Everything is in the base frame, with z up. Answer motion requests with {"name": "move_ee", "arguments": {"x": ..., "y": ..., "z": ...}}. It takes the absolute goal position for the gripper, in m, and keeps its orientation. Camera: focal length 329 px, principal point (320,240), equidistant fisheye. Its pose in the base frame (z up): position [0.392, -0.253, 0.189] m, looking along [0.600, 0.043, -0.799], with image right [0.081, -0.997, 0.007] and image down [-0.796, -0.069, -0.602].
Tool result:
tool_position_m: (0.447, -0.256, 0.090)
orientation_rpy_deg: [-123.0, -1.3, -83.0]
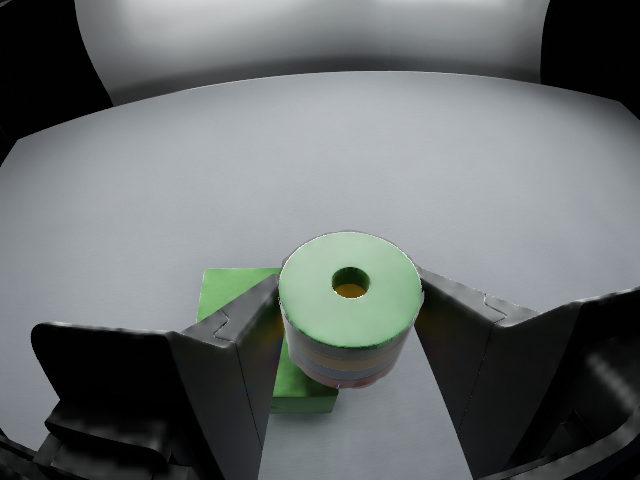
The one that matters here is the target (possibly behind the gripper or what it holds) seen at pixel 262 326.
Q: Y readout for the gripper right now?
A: -0.256 m

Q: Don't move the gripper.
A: {"name": "move_ee", "arguments": {"x": 0.447, "y": -0.256, "z": 0.090}}
